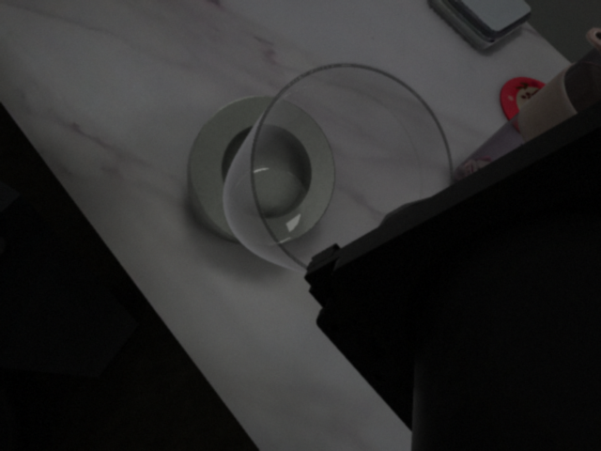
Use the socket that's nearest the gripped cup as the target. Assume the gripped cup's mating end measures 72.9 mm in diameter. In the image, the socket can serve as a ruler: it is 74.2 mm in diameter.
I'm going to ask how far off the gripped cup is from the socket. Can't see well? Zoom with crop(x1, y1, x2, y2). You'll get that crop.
crop(150, 30, 500, 380)
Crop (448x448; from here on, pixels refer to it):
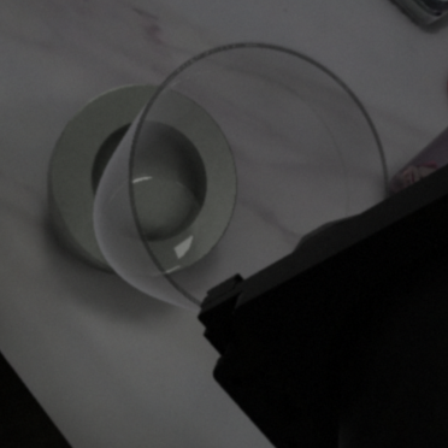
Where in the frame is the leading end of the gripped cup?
(152, 224)
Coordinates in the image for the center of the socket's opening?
(151, 181)
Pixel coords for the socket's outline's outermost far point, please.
(205, 172)
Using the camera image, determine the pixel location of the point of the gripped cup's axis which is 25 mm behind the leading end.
(162, 220)
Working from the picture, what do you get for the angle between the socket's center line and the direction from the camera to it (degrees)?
18.3
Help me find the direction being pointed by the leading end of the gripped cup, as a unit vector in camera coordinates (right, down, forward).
[-0.30, 0.03, 0.95]
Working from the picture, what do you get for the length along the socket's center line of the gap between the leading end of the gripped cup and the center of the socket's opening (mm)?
8
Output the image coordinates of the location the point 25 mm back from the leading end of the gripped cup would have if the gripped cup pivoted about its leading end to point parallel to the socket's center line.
(166, 223)
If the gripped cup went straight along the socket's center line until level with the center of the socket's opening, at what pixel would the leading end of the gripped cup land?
(148, 224)
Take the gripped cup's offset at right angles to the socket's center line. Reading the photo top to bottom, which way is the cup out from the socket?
Toward the bottom
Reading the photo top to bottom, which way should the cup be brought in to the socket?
Toward the top
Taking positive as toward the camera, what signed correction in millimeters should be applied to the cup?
-7 mm
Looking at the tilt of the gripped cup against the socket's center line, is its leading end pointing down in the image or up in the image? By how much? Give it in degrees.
4.4° down
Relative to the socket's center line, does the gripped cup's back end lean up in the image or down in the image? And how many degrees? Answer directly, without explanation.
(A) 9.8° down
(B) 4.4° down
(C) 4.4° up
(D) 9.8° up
C
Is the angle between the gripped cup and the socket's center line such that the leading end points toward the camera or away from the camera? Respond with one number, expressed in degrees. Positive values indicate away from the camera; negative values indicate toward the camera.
3.7
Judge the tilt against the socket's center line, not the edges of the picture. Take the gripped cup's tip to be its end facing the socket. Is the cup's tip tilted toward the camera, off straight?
No.
